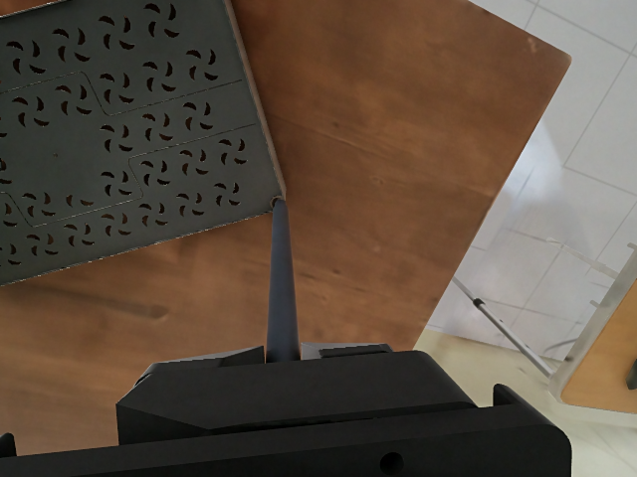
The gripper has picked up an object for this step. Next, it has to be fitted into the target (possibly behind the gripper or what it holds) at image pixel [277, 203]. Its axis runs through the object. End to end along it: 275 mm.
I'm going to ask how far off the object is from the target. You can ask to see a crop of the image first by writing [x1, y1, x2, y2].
[230, 170, 330, 270]
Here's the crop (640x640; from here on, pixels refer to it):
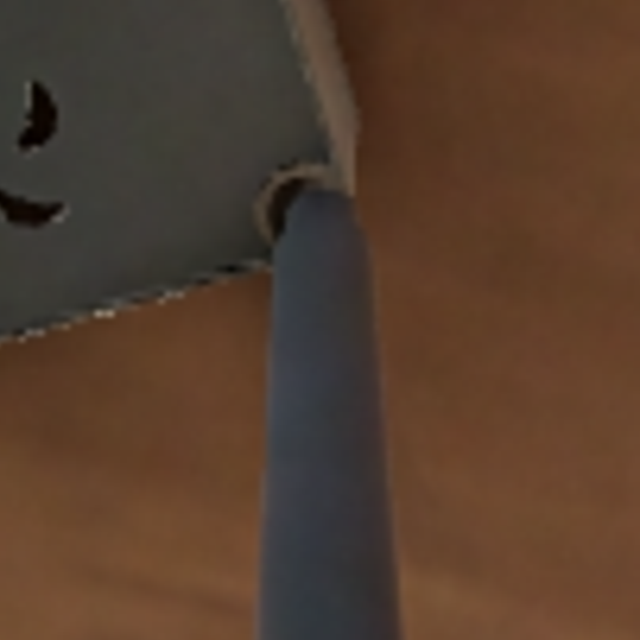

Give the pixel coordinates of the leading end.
[323, 223]

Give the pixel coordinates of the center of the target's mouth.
[305, 214]

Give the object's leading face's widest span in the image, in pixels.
76 px

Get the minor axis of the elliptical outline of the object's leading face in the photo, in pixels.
71 px

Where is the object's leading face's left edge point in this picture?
[285, 223]

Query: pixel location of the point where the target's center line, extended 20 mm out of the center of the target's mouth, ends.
[306, 251]

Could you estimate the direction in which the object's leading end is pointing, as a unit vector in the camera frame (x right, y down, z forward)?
[-0.11, -0.40, 0.91]

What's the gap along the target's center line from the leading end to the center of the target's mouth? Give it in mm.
Unclear at this size: about 0 to 14 mm. A closer look would help.

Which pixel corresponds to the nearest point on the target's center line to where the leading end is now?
[305, 214]

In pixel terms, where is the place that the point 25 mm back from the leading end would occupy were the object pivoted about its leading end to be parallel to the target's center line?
[324, 271]

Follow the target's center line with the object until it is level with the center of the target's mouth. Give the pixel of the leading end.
[323, 222]

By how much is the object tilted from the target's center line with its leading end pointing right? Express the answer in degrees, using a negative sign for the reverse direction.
0

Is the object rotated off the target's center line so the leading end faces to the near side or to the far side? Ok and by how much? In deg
near side, 1 deg

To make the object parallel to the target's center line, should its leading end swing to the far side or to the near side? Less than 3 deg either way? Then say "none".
none
